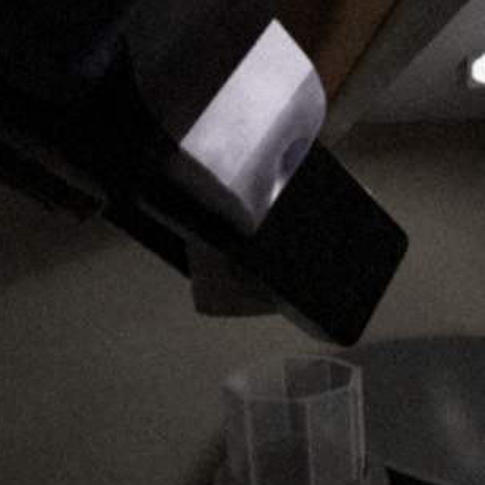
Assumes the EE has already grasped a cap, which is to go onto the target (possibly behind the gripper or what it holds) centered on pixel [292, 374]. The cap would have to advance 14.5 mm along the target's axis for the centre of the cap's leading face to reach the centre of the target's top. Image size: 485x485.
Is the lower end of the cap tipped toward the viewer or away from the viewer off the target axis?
away

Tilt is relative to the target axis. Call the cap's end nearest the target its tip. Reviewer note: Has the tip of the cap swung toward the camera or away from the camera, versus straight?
The tip has swung 5° away from the camera.

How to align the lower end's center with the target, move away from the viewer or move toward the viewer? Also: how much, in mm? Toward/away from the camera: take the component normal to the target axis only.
5.8 mm toward

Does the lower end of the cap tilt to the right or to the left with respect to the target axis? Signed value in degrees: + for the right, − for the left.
+4

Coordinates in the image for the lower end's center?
(274, 295)

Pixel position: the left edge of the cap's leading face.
(196, 306)

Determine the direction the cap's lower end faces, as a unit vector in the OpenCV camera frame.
[0.15, 0.96, 0.22]

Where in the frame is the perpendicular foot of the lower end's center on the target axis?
(287, 298)

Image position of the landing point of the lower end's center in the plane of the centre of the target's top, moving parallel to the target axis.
(279, 366)
